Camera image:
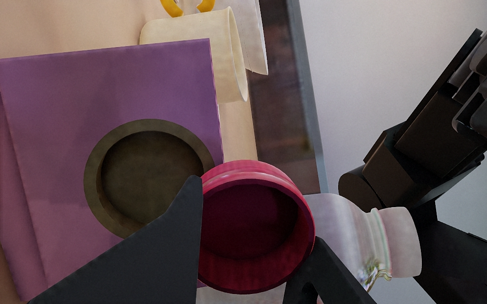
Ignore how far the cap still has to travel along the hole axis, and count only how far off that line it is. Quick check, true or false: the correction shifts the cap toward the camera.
True
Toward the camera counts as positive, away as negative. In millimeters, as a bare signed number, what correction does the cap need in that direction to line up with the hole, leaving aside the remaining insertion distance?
7.2
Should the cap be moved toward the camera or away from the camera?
toward the camera
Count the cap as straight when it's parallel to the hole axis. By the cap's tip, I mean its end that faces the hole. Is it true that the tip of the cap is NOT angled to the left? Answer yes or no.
yes
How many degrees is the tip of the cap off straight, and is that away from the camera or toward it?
8°, toward the camera
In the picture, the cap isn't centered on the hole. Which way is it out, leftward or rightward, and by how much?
Rightward, 31.0 mm
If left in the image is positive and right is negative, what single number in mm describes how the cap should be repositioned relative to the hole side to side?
+31.0 mm
